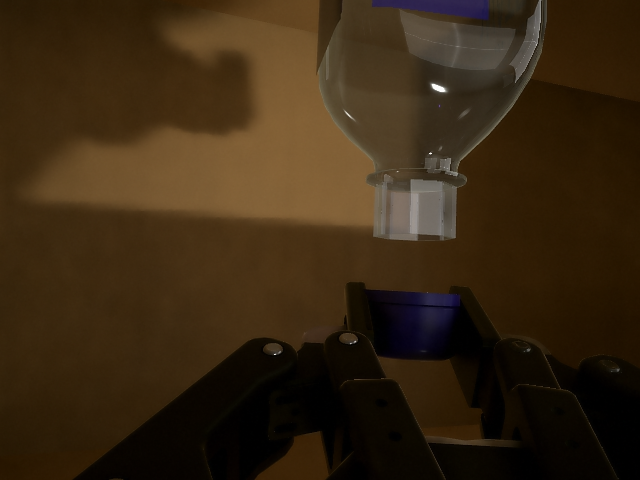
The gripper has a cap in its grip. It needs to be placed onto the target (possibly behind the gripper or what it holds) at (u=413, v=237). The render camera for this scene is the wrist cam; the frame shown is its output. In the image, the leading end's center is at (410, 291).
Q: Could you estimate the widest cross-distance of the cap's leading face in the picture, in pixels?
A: 98 px
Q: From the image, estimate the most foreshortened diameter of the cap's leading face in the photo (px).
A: 0 px
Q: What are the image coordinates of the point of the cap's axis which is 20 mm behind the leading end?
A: (407, 355)
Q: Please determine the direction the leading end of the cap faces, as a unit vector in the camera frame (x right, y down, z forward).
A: [0.06, -0.99, 0.09]
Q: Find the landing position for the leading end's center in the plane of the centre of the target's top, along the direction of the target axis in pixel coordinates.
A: (411, 238)
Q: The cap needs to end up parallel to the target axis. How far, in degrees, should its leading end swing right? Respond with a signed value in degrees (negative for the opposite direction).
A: -0.6
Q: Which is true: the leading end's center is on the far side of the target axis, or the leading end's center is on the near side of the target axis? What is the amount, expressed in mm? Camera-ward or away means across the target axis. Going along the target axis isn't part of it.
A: Unclear from this view: probably between 8.0 mm to the near side and 8.0 mm to the far side. A closer look or another angle would help.
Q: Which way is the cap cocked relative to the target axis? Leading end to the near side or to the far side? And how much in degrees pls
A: far side, 1.0°
